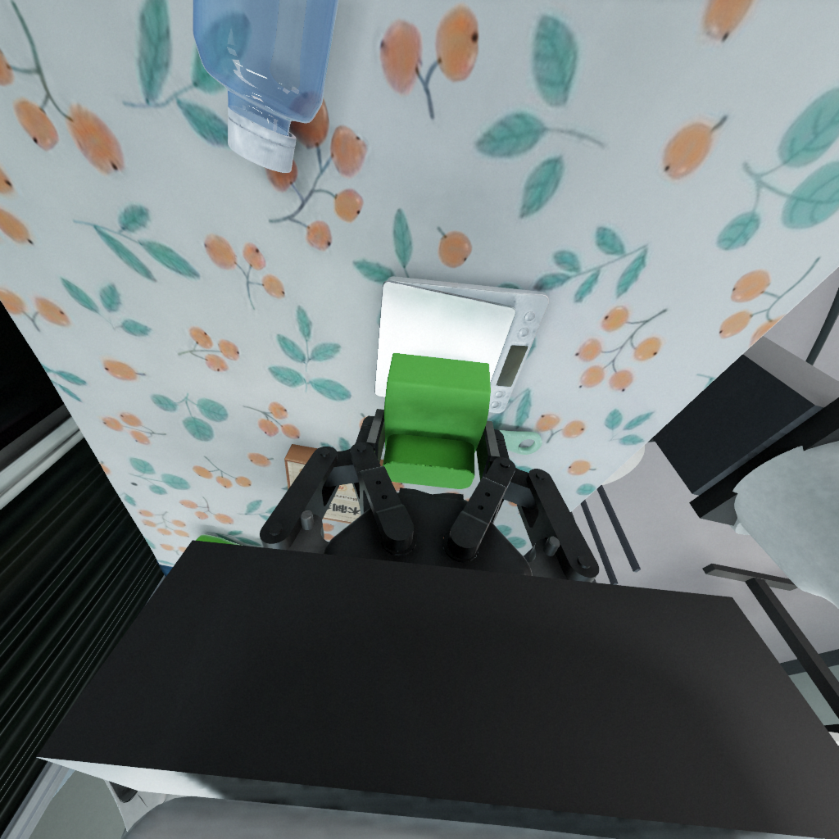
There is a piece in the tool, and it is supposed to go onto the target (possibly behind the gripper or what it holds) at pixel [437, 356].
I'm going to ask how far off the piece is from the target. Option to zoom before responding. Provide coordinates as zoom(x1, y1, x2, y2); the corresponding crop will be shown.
zoom(300, 200, 600, 500)
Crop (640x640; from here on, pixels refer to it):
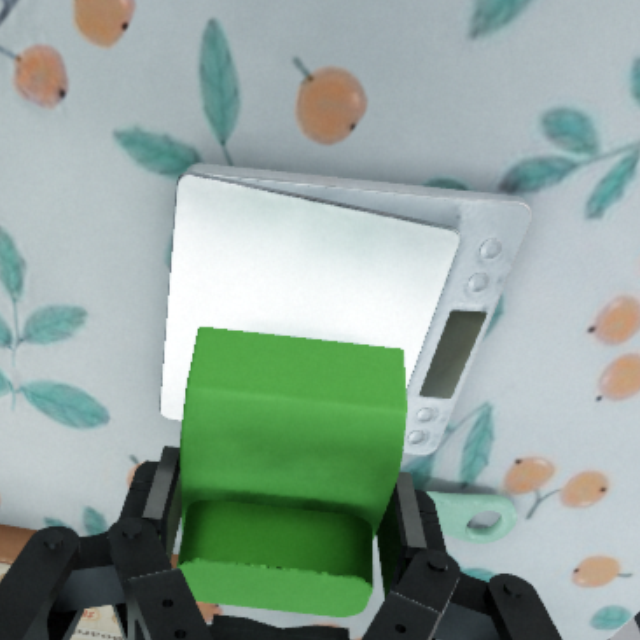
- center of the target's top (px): [294, 333]
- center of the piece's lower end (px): [290, 406]
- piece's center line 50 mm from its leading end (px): [280, 534]
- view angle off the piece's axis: 48°
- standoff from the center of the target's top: 40.6 mm
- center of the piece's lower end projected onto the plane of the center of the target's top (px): [292, 344]

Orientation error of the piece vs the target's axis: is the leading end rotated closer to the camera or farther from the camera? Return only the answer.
closer

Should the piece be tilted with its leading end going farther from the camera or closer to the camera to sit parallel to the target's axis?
farther

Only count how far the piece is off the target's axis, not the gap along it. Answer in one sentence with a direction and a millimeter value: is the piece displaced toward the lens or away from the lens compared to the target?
It is displaced 4.7 mm away from the lens.

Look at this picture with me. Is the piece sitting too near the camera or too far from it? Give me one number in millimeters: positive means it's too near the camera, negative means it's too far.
-4.7 mm

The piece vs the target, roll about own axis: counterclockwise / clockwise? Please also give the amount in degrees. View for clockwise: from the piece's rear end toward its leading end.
counterclockwise, 4°

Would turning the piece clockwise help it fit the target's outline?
Yes.

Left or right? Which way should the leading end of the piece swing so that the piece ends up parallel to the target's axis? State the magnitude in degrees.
left, 2°

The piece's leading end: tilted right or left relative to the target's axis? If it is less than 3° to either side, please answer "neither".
neither
